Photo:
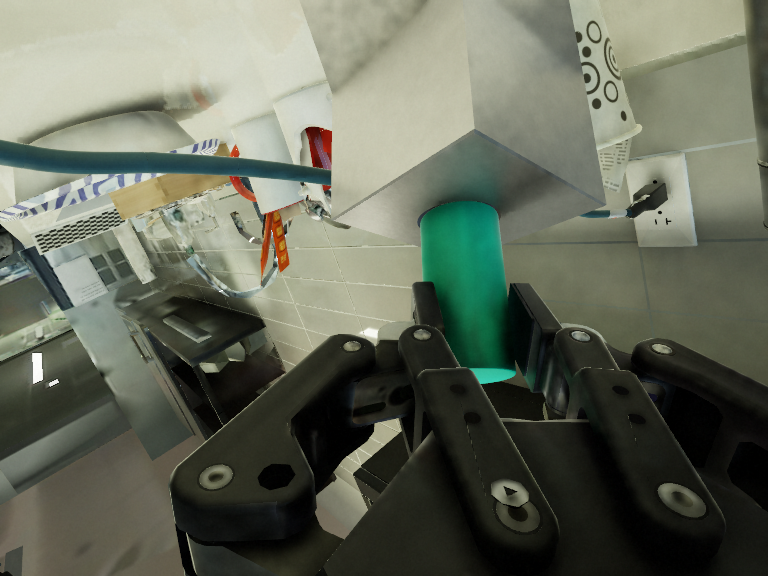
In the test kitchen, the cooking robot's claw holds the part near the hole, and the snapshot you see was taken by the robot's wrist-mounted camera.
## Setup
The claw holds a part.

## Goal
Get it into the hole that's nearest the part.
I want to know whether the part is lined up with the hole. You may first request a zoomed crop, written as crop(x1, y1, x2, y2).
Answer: crop(290, 160, 580, 450)
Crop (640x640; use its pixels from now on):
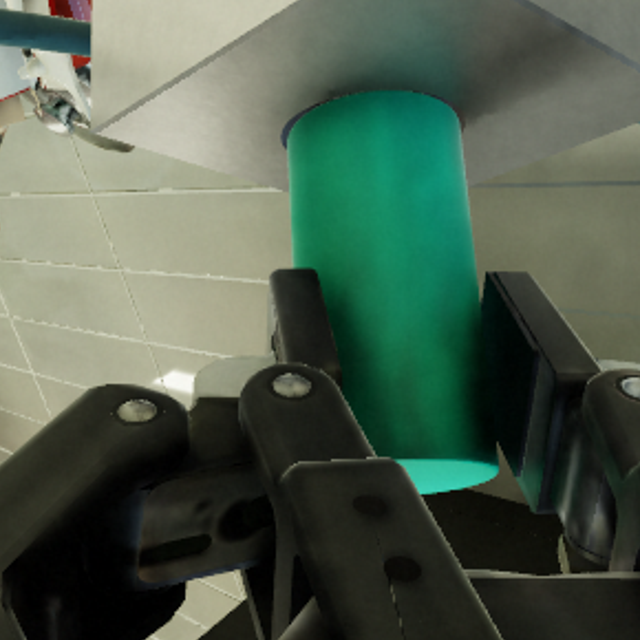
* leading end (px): (372, 133)
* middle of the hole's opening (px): (372, 132)
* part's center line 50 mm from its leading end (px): (396, 409)
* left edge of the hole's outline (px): (281, 141)
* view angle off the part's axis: 61°
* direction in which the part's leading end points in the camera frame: [-0.02, -0.93, 0.37]
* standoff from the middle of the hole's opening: 1 mm
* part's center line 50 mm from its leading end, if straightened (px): (393, 414)
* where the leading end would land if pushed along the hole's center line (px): (371, 127)
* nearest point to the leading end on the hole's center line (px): (372, 139)
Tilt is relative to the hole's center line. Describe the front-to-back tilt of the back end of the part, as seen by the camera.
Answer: Leaning toward the camera
